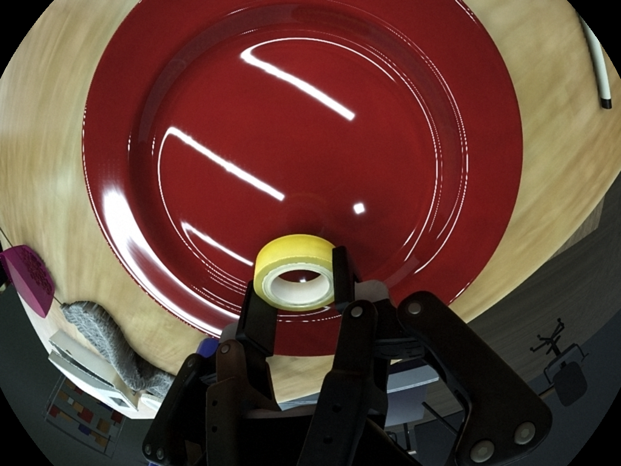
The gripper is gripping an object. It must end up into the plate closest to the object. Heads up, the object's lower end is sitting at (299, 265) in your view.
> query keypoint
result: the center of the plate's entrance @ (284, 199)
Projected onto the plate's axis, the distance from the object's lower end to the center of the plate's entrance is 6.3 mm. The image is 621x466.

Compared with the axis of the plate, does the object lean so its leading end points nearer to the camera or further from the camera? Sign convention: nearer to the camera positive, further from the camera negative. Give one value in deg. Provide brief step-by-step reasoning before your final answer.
If it were straight, the object would be seen about 39° from end-on
It's seen about 49° from end-on
Its back end leans 49 - 39 = 10° further from the camera, so its leading end points nearer to the camera
Final answer: 10

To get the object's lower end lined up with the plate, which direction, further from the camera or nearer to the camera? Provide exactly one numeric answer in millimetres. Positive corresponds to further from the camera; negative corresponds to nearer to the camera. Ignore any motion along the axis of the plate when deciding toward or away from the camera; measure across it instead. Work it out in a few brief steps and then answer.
Leading end at (299, 265), plate at (284, 199)
Gap along the axis ≈ 6.3 mm
Pushed straight in, it lands at (299, 258)
Its miss has a component of 55.5 px further from the camera
Scale that way ≈ 1.69 px/mm
Offset = 55.5 / 1.69 = 32.8 mm
Final answer: -32.8

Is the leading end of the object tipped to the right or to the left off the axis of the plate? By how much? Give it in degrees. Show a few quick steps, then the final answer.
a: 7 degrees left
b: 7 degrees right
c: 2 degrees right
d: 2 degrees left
Leading end at (299, 265)
10 mm back along its center line: (299, 280)
If it were straight, that would be at (297, 278)
The difference has a component of 2.5 px to the right
At about 2.02 px/mm, that's 2.5 / 2.02 = 1.2 mm
Its back end leans asin(1.2 / 10) = 7° that way, so its leading end points to the left
Final answer: a
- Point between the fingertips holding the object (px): (303, 274)
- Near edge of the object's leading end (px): (307, 233)
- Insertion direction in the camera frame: [0.03, -0.51, 0.86]
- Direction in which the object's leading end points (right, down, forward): [-0.06, -0.66, 0.75]
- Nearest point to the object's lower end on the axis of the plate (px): (282, 204)
